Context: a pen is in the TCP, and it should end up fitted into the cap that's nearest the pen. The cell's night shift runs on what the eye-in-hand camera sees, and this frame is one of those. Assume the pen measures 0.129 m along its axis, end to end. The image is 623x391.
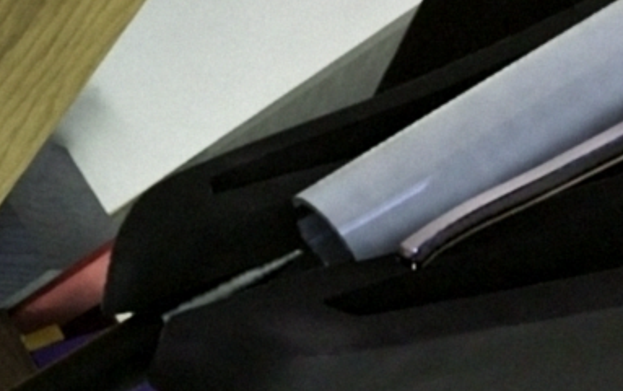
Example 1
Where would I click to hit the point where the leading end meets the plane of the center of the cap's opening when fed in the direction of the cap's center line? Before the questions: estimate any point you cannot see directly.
(325, 238)

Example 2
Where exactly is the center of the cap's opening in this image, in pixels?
(322, 239)

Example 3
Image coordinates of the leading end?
(302, 251)

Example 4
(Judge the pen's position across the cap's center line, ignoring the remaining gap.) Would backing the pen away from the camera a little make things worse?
No

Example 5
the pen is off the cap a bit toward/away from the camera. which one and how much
toward, 1 mm

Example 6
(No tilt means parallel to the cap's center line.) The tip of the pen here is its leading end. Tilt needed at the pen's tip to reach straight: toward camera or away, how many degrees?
Away, 15.3°

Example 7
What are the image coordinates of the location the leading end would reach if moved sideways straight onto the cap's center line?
(300, 252)

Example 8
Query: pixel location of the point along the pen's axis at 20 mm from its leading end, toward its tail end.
(115, 362)

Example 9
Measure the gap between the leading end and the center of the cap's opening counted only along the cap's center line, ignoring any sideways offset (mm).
2 mm
